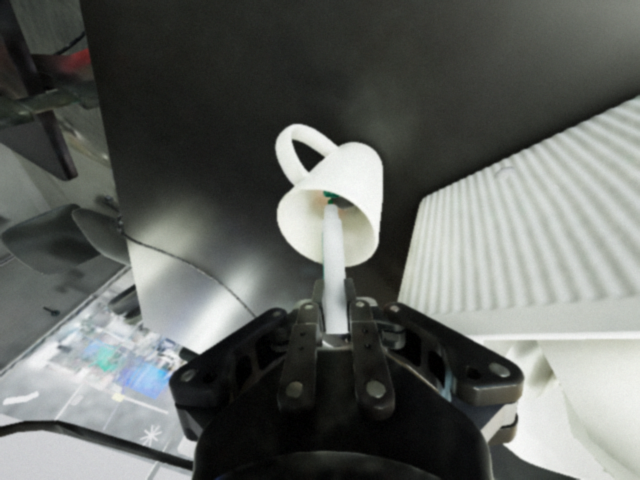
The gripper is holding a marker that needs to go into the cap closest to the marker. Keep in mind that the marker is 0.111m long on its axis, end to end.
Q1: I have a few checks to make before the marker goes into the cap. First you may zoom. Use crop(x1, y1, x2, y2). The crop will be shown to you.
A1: crop(290, 160, 390, 260)
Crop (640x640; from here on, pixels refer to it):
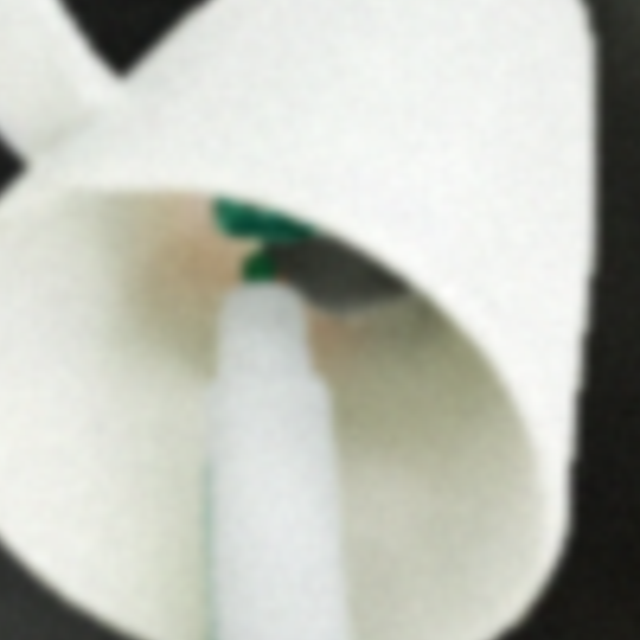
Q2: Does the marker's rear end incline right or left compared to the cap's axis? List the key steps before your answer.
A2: Leading end at (258, 254)
50 mm back along its center line: (275, 596)
If it were straight, that would be at (245, 607)
The difference has a component of 28.9 px right
At about 7.39 px/mm, that's 28.9 / 7.39 = 3.9 mm
Its rear end leans asin(3.9 / 50) = 4° that way, so its leading end points left
=> right
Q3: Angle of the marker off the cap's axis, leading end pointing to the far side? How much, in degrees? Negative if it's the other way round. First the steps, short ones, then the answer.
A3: If it were straight, the marker would be seen about 77° from end-on
It's seen about 62° from end-on
Its rear end leans 77 - 62 = 15° to the near side, so its leading end points to the far side
=> 15
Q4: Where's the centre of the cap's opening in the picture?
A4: (272, 227)
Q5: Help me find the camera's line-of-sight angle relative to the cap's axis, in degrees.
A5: 76
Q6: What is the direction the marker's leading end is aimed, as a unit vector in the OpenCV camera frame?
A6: [-0.03, -0.95, 0.31]
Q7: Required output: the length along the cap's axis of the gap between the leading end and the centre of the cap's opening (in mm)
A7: 2.8
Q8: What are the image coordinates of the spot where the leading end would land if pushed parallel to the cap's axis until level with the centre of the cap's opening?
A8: (258, 235)
